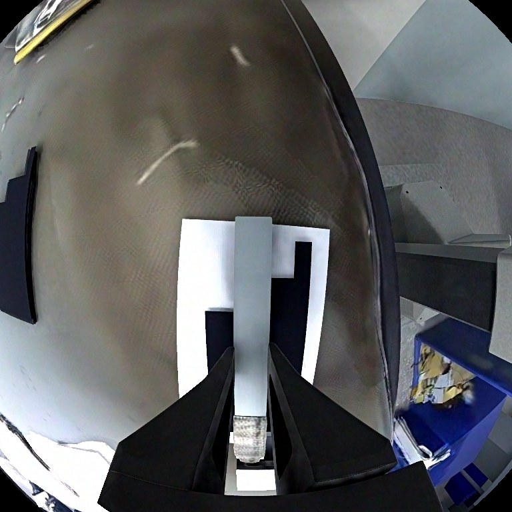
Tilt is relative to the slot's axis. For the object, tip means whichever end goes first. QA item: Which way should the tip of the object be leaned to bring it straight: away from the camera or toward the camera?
The tip should be leaned 4° away from the camera.
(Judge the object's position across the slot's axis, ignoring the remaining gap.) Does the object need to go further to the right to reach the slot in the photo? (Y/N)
Y
